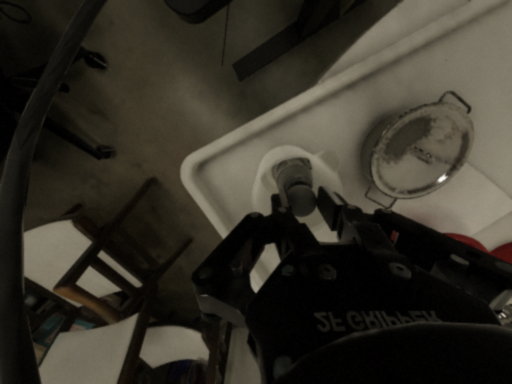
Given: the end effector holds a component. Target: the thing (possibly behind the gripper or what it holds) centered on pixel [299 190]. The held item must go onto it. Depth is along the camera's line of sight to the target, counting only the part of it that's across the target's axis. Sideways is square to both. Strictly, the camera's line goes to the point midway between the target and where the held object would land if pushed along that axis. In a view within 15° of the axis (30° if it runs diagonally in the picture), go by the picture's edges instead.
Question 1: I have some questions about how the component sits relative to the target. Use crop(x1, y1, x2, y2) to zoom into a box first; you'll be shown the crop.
crop(240, 130, 340, 230)
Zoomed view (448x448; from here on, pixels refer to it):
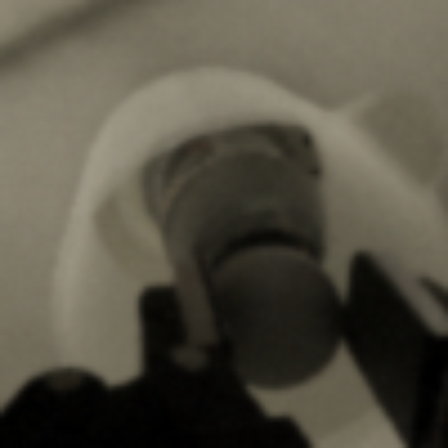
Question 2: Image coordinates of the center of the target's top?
(264, 273)
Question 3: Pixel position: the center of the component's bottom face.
(267, 315)
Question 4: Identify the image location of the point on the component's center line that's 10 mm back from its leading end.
(278, 327)
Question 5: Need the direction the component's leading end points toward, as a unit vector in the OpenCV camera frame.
[0.02, -0.18, 0.98]
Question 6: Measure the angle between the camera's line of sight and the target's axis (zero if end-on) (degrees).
27°
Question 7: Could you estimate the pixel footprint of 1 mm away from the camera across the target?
4.2
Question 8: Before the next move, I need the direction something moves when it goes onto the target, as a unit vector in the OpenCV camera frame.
[0.01, -0.41, 0.91]
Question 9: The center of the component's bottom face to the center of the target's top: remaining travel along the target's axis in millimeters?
9.2 mm
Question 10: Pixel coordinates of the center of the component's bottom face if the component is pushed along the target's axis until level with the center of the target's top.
(258, 296)
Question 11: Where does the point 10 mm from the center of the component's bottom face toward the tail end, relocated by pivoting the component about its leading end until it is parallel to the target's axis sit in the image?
(277, 338)
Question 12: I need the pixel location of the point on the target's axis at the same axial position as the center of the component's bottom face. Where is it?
(273, 291)
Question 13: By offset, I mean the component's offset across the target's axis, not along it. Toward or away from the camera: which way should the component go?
Toward the camera
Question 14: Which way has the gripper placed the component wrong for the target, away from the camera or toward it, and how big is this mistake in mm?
Away from the camera, 4.6 mm.
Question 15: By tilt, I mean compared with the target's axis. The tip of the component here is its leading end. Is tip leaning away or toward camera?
away
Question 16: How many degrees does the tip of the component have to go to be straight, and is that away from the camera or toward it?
13°, toward the camera
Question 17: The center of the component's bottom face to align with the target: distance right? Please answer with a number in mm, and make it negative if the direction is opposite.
3.3
